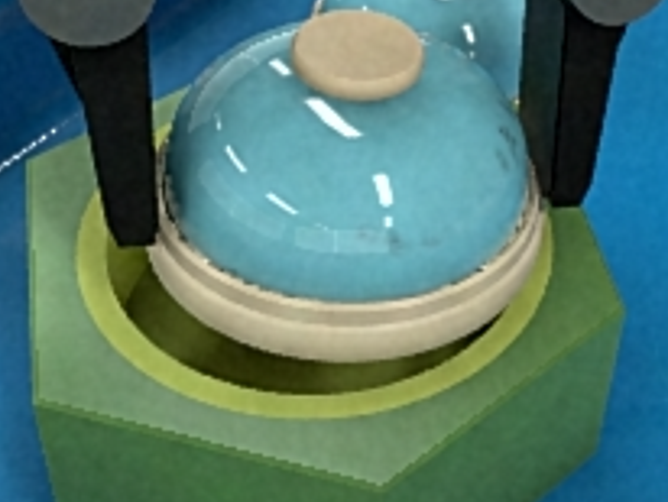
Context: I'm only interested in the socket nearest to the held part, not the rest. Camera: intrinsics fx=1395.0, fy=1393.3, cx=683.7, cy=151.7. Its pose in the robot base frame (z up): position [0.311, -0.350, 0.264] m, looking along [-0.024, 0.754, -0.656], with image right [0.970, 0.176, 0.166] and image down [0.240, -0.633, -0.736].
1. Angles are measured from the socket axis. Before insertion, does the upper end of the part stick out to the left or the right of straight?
right

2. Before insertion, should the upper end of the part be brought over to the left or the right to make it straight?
left

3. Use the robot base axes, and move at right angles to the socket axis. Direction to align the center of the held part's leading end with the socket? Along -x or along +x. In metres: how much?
-x, 0.0041 m

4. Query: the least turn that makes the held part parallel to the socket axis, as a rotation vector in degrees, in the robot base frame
[4, 0, 0]

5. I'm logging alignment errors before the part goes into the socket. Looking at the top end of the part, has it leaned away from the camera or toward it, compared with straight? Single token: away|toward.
away

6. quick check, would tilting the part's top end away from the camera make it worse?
yes

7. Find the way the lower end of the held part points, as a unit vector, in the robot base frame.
[-0.01, -0.07, -1.00]

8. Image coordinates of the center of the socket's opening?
(324, 232)

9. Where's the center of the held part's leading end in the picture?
(348, 225)

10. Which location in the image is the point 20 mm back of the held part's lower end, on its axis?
(353, 136)

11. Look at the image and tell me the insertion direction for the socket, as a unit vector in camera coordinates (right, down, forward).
[-0.17, 0.74, 0.66]

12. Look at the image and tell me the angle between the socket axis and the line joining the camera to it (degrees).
44°

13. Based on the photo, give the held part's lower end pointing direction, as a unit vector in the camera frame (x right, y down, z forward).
[-0.19, 0.78, 0.60]

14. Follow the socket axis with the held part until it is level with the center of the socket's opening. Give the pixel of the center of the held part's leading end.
(348, 234)
